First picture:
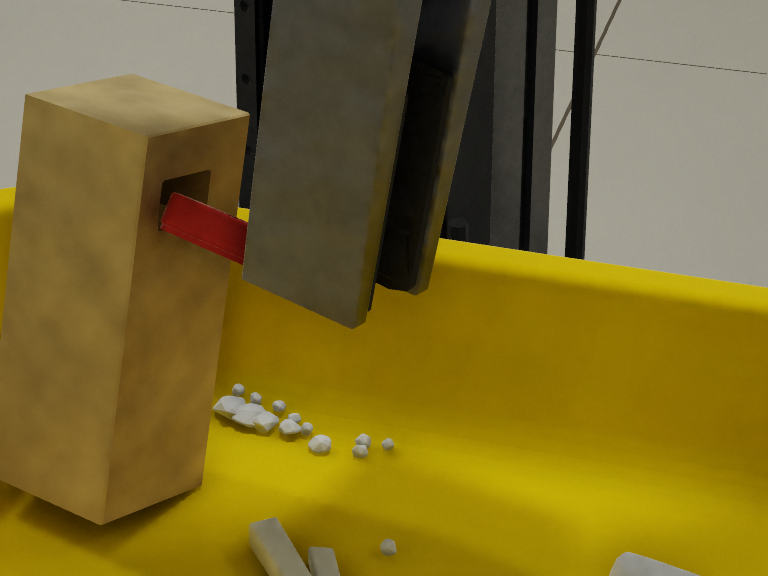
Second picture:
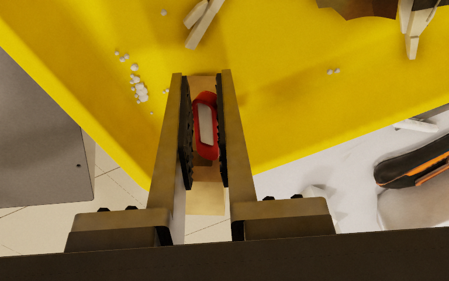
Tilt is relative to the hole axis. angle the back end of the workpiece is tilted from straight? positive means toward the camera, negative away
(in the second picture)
-3°

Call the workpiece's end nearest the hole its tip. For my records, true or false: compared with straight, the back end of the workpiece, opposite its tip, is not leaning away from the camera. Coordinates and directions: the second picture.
False

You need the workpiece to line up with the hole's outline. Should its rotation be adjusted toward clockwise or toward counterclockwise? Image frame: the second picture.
It should be adjusted toward counterclockwise.

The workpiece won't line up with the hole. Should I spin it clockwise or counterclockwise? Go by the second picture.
Spin it 22° counterclockwise.

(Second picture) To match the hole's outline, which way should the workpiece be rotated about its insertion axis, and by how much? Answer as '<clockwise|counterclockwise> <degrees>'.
counterclockwise 22

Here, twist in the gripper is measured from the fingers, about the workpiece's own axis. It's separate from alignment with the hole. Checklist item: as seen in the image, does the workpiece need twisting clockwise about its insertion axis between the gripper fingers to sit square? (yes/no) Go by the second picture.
No

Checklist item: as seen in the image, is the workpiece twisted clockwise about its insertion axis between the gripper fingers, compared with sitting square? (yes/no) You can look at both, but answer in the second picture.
Yes

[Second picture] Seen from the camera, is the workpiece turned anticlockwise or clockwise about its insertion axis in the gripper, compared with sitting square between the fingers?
Clockwise

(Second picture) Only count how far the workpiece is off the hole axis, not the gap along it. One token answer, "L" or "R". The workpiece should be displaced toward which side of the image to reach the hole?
L
